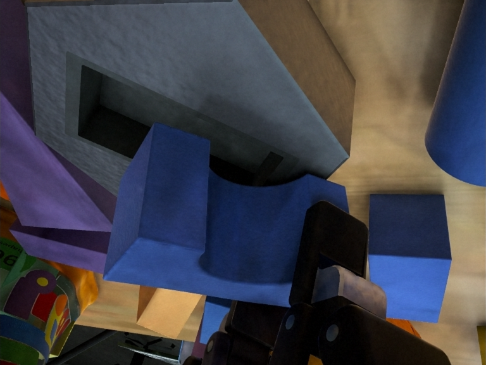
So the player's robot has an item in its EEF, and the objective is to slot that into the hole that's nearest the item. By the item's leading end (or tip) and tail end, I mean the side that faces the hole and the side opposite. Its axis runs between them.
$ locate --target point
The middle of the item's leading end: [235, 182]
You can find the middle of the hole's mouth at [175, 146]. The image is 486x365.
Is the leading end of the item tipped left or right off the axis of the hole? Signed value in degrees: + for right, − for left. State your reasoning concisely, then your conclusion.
Leading end at [235, 182]
30 mm back along its center line: [234, 260]
If it were straight, that would be at [212, 253]
The difference has a component of 23.2 px right
At about 3.06 px/mm, that's 23.2 / 3.06 = 7.6 mm
Its tail end leans asin(7.6 / 30) = 15° that way, so its leading end points left
So: -15

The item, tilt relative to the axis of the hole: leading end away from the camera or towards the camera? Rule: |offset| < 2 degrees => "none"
towards

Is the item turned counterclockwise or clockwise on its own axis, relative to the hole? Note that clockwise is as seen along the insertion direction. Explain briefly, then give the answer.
Across its leading end, its midline runs from [135, 152] to [314, 205]
Matched to the hole, that would run from [131, 161] to [322, 199]
So it's rolled about 9° clockwise
So: clockwise

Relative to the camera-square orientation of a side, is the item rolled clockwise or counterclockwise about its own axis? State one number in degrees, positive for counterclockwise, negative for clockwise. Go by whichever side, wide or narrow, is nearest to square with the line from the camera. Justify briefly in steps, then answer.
Across its leading end, its midline runs from [135, 152] to [314, 205]
Square to the camera, that would run from [133, 181] to [335, 182]
So it's rolled about 29° clockwise
So: -29
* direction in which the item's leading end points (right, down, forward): [0.00, -0.85, 0.52]
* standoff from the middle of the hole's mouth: 10.0 mm
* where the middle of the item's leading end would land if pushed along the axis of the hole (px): [241, 162]
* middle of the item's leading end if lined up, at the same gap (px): [166, 165]
